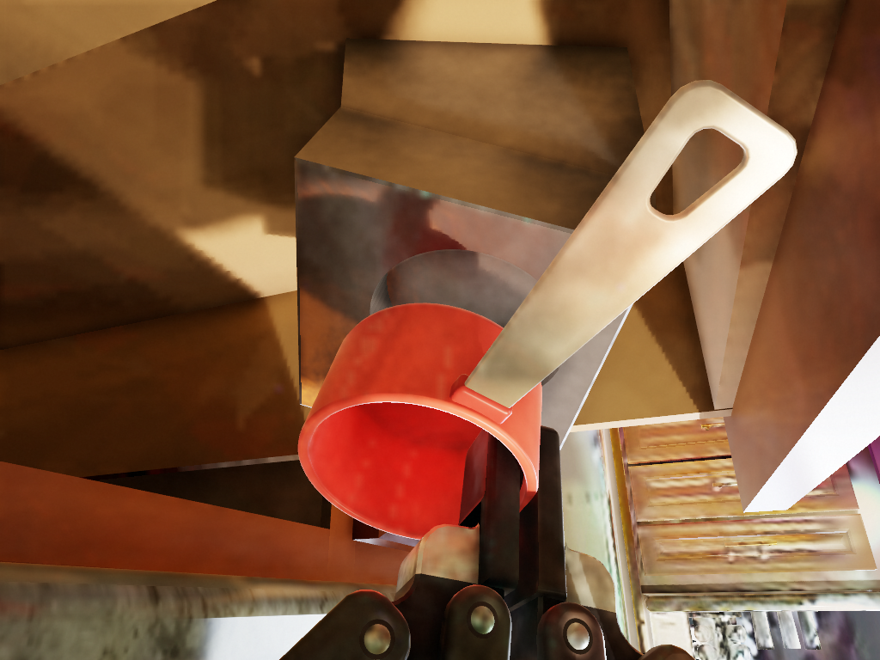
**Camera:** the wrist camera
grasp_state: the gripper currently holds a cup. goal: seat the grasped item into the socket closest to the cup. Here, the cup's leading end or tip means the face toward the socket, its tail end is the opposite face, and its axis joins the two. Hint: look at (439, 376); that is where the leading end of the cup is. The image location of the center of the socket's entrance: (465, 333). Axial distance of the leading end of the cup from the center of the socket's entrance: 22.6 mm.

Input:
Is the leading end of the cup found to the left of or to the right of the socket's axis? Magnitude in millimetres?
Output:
Left, 3.2 mm

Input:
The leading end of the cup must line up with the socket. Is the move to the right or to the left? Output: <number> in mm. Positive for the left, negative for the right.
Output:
-3.2

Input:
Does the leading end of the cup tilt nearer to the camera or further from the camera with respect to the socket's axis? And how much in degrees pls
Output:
Further, 1°

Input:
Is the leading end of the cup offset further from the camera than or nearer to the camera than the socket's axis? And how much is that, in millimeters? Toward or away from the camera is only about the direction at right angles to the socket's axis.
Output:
Nearer, 4.3 mm

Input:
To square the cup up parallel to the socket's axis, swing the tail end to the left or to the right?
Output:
Left
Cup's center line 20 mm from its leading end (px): (424, 438)
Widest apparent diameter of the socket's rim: 202 px
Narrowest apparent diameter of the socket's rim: 147 px
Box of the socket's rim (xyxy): [369, 249, 567, 402]
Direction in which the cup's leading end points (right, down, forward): [0.17, -0.66, 0.73]
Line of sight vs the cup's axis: 47°
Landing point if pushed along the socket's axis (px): (458, 319)
